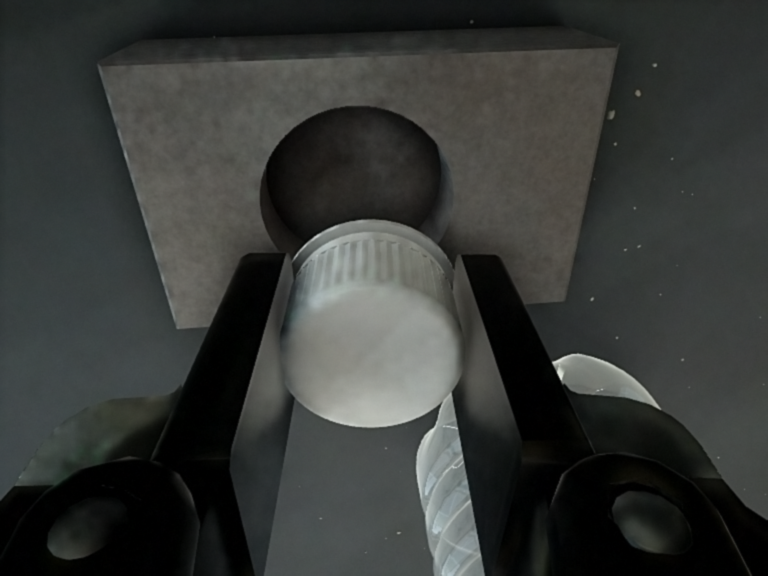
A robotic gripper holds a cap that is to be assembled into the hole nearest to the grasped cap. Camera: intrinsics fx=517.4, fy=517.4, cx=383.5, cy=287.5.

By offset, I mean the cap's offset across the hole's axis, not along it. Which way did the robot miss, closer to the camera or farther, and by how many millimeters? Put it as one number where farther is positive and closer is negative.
+14.4 mm
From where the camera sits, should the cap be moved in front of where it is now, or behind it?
in front
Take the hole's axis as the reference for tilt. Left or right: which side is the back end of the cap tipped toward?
Left
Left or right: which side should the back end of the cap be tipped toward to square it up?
Right
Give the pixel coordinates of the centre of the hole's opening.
(358, 205)
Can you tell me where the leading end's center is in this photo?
(371, 296)
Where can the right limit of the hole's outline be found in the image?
(453, 192)
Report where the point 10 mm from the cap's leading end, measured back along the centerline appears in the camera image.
(371, 335)
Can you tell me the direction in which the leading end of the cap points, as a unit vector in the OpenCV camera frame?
[-0.02, -0.55, 0.83]
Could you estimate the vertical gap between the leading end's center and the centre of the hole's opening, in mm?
3.1
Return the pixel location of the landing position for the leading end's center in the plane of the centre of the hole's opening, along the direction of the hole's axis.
(369, 285)
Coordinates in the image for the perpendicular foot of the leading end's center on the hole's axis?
(359, 213)
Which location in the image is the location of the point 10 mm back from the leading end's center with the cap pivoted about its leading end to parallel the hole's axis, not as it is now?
(376, 335)
